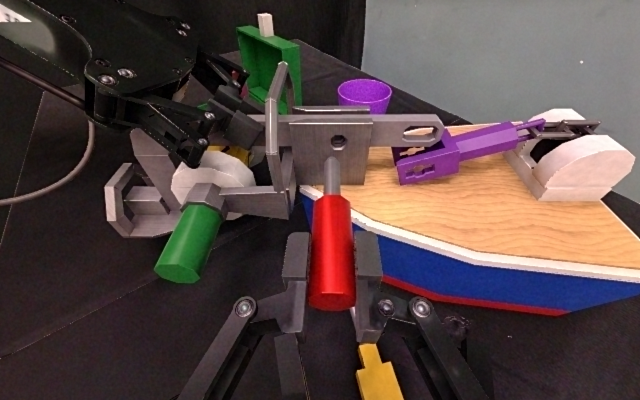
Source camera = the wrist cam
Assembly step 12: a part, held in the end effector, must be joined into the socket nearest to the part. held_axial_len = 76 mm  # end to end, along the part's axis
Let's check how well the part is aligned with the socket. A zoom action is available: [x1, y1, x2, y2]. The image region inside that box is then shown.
[280, 70, 390, 180]
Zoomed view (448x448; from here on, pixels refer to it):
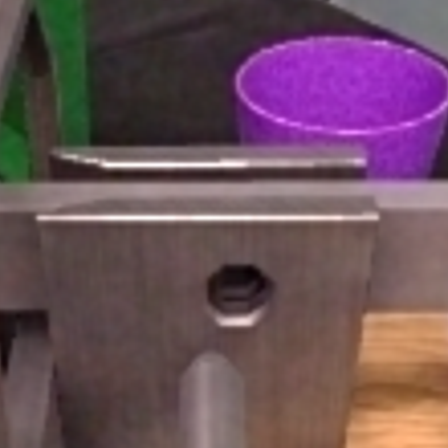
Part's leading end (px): (211, 363)
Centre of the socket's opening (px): (238, 295)
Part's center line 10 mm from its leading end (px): (211, 414)
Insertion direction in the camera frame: [0.03, -0.74, 0.68]
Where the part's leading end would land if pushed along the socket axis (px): (210, 254)
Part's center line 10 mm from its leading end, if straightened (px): (211, 413)
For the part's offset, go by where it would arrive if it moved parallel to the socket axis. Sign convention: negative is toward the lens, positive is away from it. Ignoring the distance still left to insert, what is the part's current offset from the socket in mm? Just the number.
-7.4
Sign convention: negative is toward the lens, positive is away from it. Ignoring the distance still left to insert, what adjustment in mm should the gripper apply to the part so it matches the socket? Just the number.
7.4
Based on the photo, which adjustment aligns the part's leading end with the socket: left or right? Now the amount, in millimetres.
4.1 mm right
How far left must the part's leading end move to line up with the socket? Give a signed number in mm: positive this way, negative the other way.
-4.1
